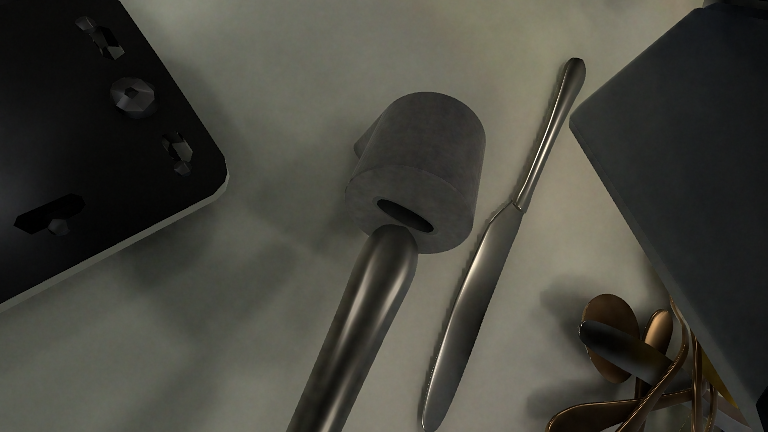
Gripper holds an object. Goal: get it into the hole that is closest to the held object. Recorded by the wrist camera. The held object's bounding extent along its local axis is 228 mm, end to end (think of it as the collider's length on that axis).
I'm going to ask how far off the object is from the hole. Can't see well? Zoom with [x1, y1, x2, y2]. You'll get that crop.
[230, 72, 590, 432]
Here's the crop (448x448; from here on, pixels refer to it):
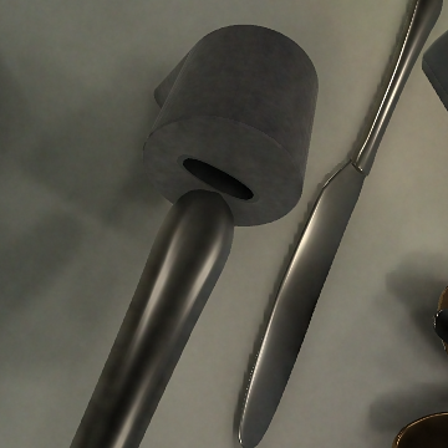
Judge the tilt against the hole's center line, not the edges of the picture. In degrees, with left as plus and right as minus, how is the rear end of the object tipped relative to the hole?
+4°
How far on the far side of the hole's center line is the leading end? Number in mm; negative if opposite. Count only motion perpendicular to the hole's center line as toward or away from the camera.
2.7
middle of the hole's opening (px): (218, 179)
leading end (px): (214, 196)
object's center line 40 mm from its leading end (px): (145, 359)
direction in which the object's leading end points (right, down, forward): [0.35, -0.73, 0.59]
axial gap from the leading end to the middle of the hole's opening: 3.1 mm
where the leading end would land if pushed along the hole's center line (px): (217, 186)
